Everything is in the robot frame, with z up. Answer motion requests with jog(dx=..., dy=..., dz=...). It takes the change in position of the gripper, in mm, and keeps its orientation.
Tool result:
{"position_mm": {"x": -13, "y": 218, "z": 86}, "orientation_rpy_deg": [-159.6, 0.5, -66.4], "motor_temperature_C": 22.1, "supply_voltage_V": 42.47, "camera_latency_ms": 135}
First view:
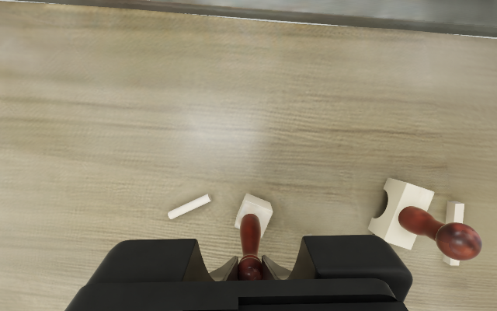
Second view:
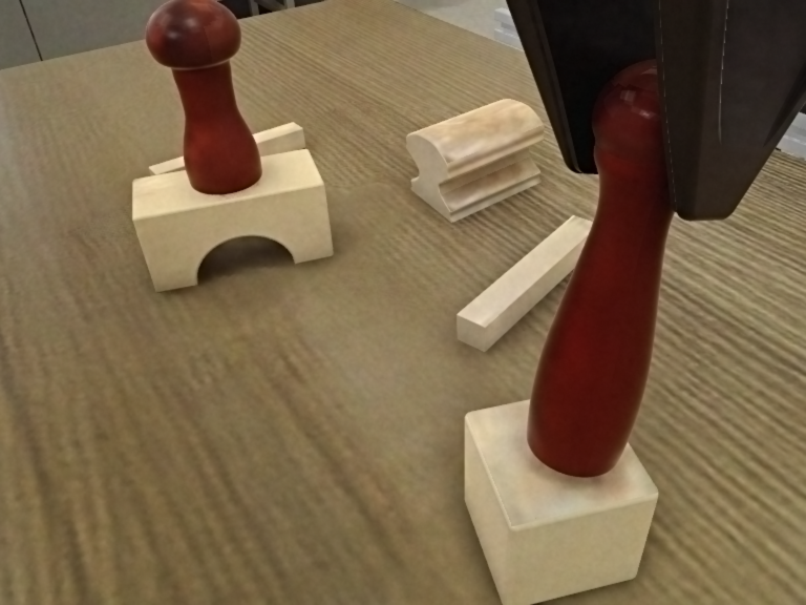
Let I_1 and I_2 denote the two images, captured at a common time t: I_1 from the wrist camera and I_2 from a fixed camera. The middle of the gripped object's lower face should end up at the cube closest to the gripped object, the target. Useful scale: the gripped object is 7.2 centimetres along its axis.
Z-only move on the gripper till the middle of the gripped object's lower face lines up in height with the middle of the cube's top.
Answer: jog(dx=0, dy=0, dz=-3)
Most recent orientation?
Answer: [-159.6, 0.5, -66.4]
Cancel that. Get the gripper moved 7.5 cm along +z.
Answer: jog(dx=0, dy=0, dz=75)
